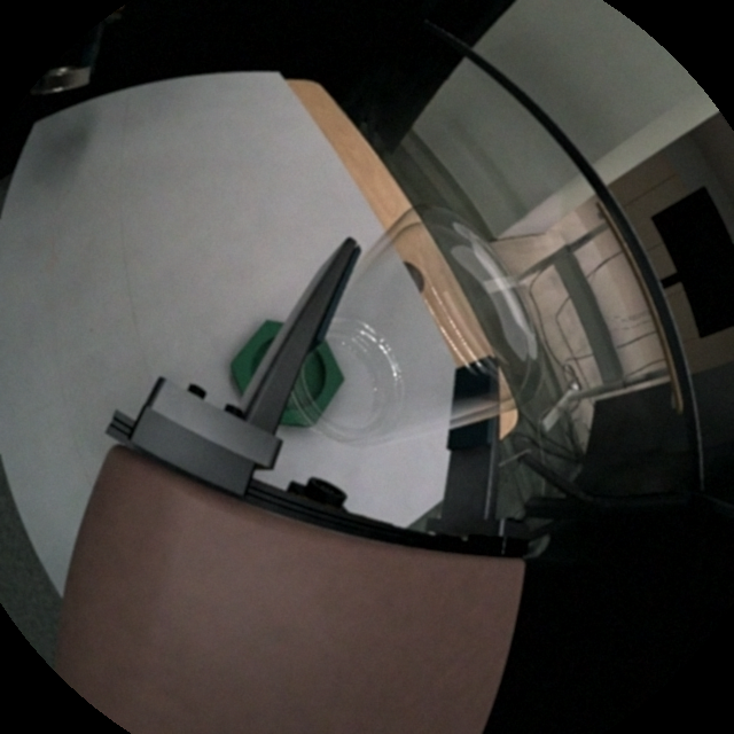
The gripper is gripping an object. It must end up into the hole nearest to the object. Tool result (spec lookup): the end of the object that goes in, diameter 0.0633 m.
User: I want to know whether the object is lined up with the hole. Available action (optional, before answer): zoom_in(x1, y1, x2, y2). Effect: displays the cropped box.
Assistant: zoom_in(210, 190, 650, 630)
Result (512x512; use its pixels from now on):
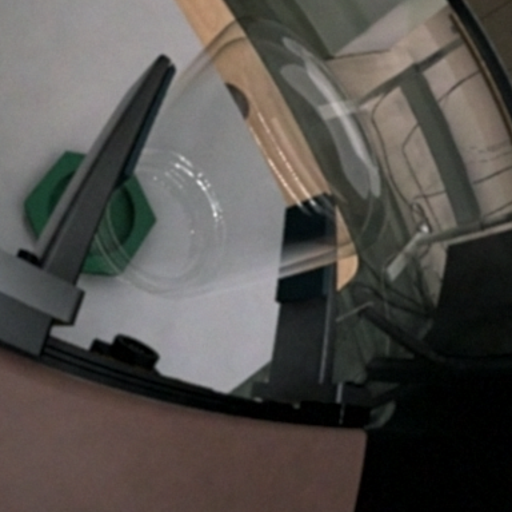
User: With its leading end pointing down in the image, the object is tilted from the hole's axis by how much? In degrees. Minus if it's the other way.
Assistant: 8
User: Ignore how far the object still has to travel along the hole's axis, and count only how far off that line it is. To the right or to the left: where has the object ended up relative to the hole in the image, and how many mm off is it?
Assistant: To the right, 12.1 mm
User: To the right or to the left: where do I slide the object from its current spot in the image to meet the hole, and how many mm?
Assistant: To the left, 12.1 mm
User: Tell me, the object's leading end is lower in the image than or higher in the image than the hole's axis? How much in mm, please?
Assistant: lower, 28.7 mm
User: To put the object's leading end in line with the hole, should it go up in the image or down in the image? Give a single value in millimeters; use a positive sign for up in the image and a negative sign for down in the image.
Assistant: 28.7
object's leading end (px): (143, 229)
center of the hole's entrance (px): (92, 211)
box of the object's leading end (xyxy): [83, 171, 194, 292]
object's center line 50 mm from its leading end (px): (212, 188)
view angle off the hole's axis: 17°
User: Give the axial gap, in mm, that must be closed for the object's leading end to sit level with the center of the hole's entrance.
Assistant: Hard to tell at this size: about 63 to 89 mm. A closer look would settle it.
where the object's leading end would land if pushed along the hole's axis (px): (106, 252)
